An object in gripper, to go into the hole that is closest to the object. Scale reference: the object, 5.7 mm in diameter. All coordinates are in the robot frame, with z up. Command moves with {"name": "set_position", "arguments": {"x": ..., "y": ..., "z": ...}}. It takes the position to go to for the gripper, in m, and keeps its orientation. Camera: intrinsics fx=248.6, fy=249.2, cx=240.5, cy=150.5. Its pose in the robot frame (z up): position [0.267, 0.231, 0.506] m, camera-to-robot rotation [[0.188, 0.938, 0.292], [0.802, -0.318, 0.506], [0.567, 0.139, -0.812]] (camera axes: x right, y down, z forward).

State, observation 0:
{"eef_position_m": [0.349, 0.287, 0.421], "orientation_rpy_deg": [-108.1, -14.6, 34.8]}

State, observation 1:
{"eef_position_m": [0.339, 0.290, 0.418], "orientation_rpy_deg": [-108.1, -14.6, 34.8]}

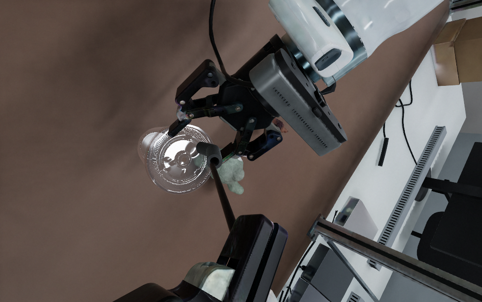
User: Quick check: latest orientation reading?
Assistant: [-108.1, -14.6, 34.8]
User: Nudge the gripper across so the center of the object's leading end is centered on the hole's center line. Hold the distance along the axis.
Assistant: {"name": "set_position", "arguments": {"x": 0.339, "y": 0.293, "z": 0.419}}
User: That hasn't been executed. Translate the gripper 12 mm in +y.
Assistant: {"name": "set_position", "arguments": {"x": 0.339, "y": 0.302, "z": 0.418}}
